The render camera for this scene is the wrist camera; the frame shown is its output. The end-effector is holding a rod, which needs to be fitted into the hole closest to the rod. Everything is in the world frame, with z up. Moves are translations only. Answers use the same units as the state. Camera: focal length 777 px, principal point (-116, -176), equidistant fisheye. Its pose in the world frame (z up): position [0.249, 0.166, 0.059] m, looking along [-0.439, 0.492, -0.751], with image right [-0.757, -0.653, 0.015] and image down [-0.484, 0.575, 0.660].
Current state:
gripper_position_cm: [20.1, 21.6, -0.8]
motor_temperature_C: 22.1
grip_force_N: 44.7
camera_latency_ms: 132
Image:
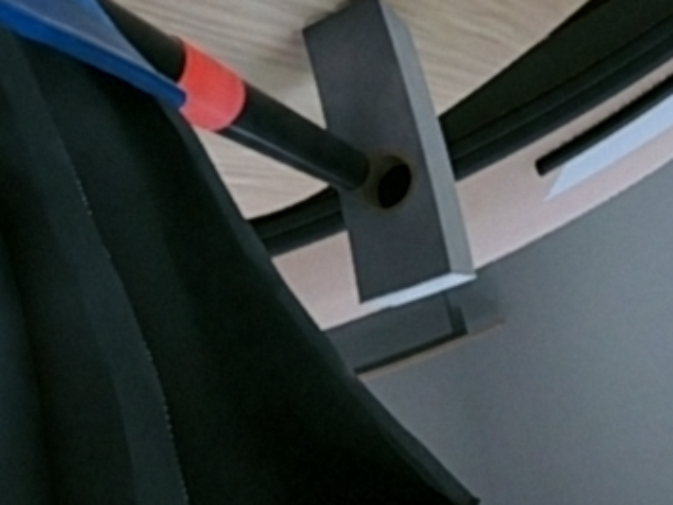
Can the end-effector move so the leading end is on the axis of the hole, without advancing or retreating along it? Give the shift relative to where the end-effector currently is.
[0.0, -0.7, 0.6]
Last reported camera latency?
132 ms
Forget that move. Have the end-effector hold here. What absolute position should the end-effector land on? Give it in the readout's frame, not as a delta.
[20.1, 21.6, -0.8]
